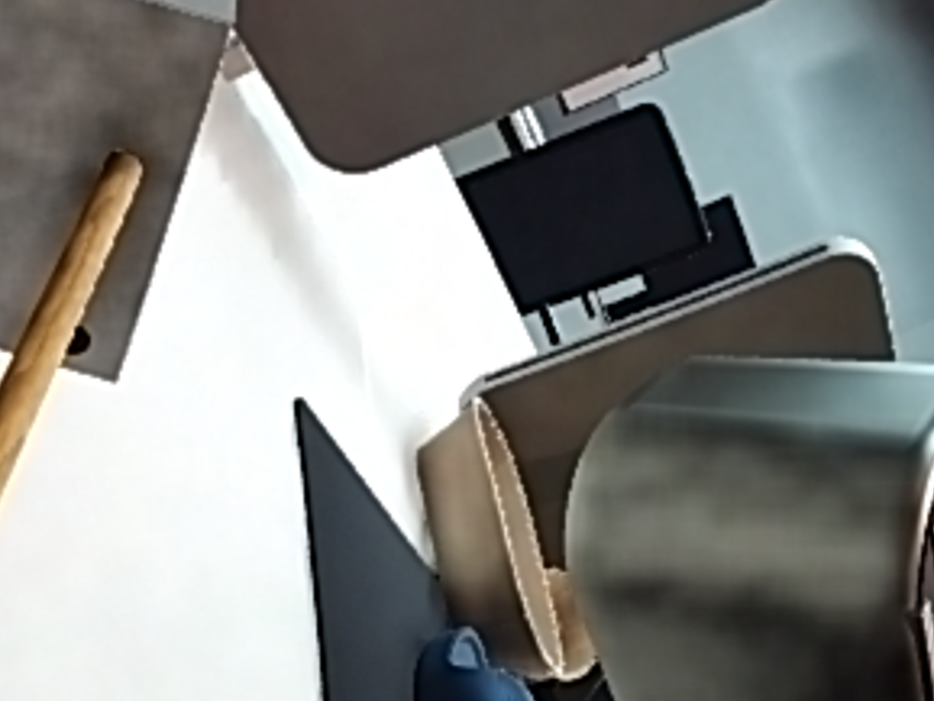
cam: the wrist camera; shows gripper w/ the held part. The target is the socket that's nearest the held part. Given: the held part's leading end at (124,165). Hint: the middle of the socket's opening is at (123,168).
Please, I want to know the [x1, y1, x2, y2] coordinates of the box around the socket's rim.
[103, 150, 143, 185]
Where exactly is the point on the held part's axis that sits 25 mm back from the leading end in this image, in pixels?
(100,219)
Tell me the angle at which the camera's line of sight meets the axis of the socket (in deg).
28.6
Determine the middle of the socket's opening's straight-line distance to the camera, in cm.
29.5 cm
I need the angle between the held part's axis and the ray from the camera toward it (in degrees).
28.3
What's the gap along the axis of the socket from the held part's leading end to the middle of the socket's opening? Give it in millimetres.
2 mm
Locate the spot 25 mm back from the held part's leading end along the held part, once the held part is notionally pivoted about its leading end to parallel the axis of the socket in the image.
(111,223)
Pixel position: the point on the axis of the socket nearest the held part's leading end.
(122,171)
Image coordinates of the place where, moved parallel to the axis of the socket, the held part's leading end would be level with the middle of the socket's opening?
(125,162)
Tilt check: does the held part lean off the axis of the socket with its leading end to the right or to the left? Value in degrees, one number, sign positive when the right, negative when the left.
5.2
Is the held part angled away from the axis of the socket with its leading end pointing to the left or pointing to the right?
Right
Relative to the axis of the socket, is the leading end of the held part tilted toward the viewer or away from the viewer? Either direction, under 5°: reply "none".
none
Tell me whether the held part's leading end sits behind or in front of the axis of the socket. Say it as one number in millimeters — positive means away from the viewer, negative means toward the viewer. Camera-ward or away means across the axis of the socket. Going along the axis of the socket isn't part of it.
-2
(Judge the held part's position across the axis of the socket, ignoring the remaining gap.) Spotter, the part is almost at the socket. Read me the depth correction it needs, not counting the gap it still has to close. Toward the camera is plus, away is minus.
-2 mm
